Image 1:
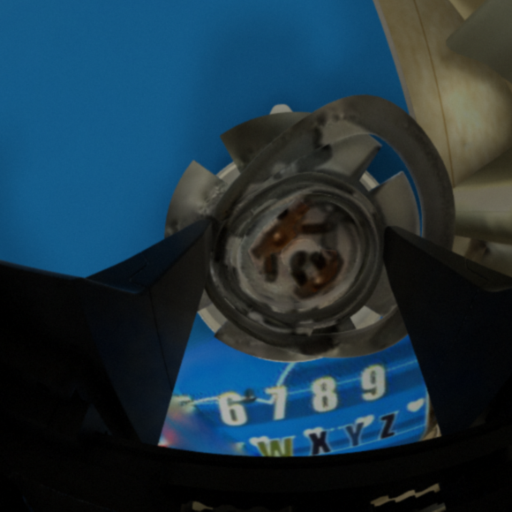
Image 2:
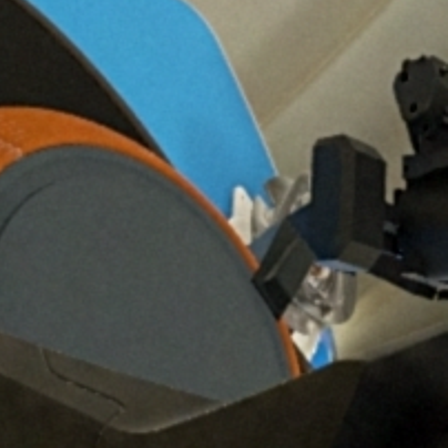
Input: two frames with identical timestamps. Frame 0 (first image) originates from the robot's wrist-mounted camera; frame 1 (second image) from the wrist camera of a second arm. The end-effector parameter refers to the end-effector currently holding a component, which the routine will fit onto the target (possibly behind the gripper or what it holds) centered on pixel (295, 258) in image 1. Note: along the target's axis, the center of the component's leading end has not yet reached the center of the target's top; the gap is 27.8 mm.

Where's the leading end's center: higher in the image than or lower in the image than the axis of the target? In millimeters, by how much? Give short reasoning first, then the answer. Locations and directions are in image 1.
Leading end at [296, 246], target at [295, 258]
Gap along the axis ≈ 27.8 mm
Pushed straight on, it lands at [290, 239]
Its miss has a component of 19.2 px up in the image
Scale that way ≈ 2.14 px/mm
Offset = 19.2 / 2.14 = 9.0 mm
=> higher, 9.0 mm
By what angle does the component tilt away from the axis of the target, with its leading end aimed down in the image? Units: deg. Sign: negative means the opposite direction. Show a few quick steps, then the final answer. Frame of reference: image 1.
Leading end at [296, 246]
10 mm back along its center line: [299, 253]
If it were straight, that would be at [298, 249]
The difference has a component of 3.7 px down in the image
At about 2.84 px/mm, that's 3.7 / 2.84 = 1.3 mm
Its back end leans asin(1.3 / 10) = 7° that way, so its leading end points up in the image
=> -7
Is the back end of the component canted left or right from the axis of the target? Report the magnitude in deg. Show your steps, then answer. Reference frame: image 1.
Leading end at [296, 246]
10 mm back along its center line: [299, 253]
If it were straight, that would be at [298, 249]
The difference has a component of 0.2 px right
At about 2.87 px/mm, that's 0.2 / 2.87 = 0.1 mm
Its back end leans asin(0.1 / 10) = 1° that way, so its leading end points left
=> right, 1 degree
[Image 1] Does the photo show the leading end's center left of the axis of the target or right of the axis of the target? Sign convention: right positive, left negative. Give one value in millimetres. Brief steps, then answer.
Leading end at [296, 246], target at [295, 258]
Gap along the axis ≈ 27.8 mm
Pushed straight on, it lands at [290, 239]
Its miss has a component of 4.4 px left
Scale that way ≈ 2.16 px/mm
Offset = 4.4 / 2.16 = 2.0 mm
=> -2.0
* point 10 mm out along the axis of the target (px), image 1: [297, 262]
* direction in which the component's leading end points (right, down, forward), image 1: [-0.01, -0.02, 1.00]
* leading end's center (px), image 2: [297, 254]
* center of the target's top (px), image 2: [272, 289]
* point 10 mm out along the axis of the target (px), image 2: [283, 282]
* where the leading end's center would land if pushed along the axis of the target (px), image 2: [267, 275]
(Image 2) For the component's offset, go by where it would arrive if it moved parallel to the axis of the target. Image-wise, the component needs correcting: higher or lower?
Lower
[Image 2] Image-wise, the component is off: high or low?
High
